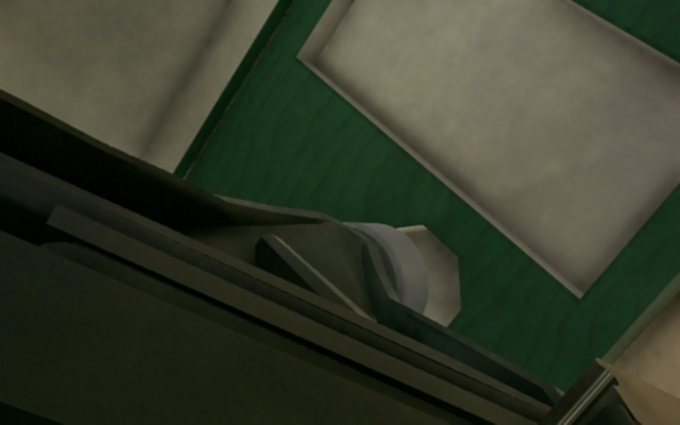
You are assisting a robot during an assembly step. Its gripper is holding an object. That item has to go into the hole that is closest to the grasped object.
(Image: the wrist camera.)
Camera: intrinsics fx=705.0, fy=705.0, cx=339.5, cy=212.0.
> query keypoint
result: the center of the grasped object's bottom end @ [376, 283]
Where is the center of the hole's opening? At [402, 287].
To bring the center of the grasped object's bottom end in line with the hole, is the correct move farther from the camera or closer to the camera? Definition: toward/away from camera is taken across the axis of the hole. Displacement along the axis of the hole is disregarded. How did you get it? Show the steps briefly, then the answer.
Leading end at [376, 283], hole at [402, 287]
Gap along the axis ≈ 18.5 mm
Pushed straight in, it lands at [417, 286]
Its miss has a component of 15.1 px closer to the camera
Scale that way ≈ 3.69 px/mm
Offset = 15.1 / 3.69 = 4.1 mm
=> farther
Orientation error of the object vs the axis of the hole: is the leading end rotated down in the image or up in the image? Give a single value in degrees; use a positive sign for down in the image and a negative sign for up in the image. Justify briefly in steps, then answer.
Leading end at [376, 283]
10 mm back along its center line: [351, 286]
If it were straight, that would be at [350, 282]
The difference has a component of 4.2 px down in the image
At about 4.94 px/mm, that's 4.2 / 4.94 = 0.9 mm
Its tail end leans asin(0.9 / 10) = 5° that way, so its leading end points up in the image
=> -5
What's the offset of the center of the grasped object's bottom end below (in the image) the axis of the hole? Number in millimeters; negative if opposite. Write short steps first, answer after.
Leading end at [376, 283], hole at [402, 287]
Gap along the axis ≈ 18.5 mm
Pushed straight in, it lands at [417, 286]
Its miss has a component of 1.4 px up in the image
Scale that way ≈ 4.22 px/mm
Offset = 1.4 / 4.22 = 0.3 mm
=> -0.3
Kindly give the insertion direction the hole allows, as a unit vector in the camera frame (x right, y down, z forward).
[0.57, 0.12, 0.81]
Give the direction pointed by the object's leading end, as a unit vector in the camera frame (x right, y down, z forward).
[0.55, 0.04, 0.83]
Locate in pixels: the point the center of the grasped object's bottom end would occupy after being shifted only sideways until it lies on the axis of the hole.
[360, 284]
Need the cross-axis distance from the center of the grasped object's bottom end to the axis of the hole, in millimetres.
4.1
